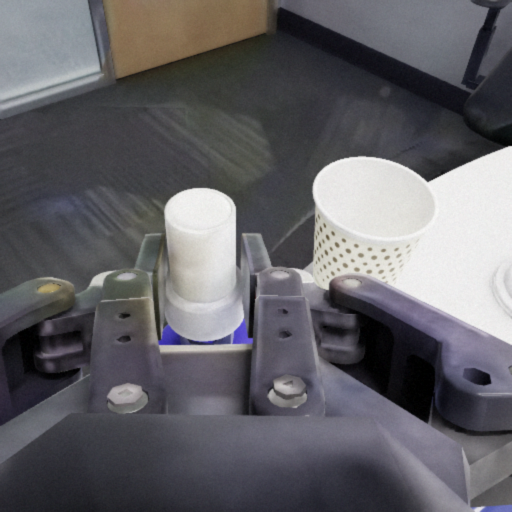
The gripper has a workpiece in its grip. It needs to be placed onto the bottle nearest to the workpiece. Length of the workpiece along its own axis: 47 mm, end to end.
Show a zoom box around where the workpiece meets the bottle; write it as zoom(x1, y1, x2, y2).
zoom(50, 140, 350, 440)
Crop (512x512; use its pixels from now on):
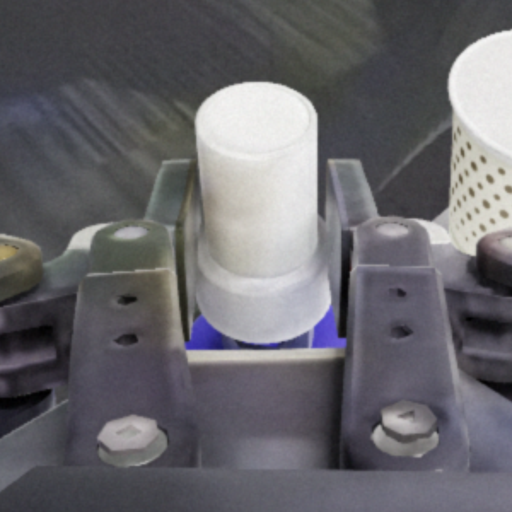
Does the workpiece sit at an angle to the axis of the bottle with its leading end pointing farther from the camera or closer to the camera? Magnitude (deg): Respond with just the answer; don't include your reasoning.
closer, 1°
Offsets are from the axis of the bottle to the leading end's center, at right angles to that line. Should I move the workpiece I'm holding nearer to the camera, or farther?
I should move it farther.
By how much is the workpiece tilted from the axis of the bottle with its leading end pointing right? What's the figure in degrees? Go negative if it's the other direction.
0
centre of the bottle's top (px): [267, 313]
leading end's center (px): [265, 289]
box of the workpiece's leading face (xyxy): [196, 240, 332, 344]
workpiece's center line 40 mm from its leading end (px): [258, 146]
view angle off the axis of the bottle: 37°
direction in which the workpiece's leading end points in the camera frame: [-0.04, 0.72, 0.69]
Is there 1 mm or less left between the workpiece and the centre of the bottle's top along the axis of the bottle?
no
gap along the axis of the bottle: 26.7 mm
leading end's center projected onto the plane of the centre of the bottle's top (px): [269, 361]
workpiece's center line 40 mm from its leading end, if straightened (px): [257, 149]
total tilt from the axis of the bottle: 1°
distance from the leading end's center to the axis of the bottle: 13.9 mm
